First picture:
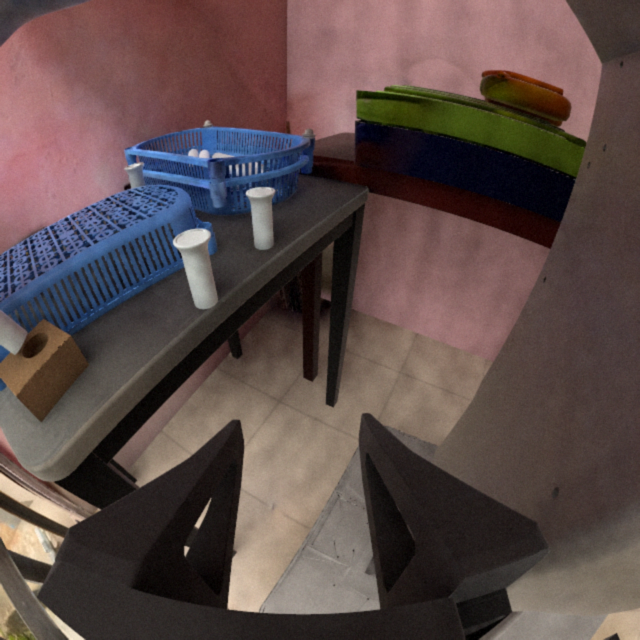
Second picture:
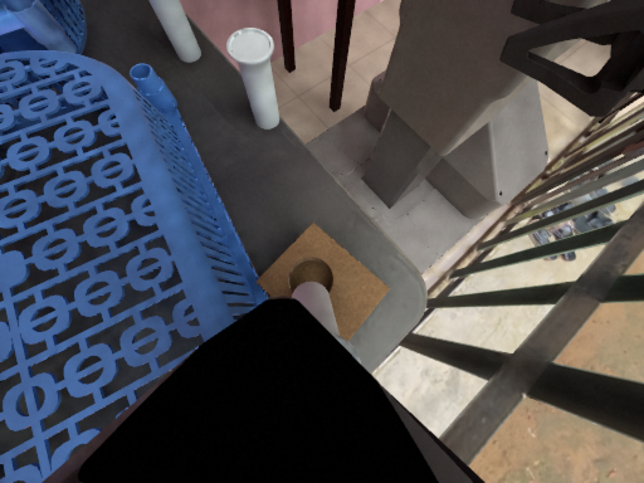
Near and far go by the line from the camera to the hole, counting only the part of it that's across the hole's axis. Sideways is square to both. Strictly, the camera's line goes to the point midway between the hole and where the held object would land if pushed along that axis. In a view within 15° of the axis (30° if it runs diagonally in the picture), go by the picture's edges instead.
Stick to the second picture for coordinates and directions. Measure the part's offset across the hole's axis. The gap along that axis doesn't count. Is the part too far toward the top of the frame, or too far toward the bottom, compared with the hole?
Too far toward the bottom
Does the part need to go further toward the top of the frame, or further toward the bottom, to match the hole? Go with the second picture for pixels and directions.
Further toward the top
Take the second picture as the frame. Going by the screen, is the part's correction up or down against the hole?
The correction is up on the screen.
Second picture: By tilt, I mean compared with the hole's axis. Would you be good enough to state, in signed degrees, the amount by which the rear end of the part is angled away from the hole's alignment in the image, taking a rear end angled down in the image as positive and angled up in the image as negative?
+24°
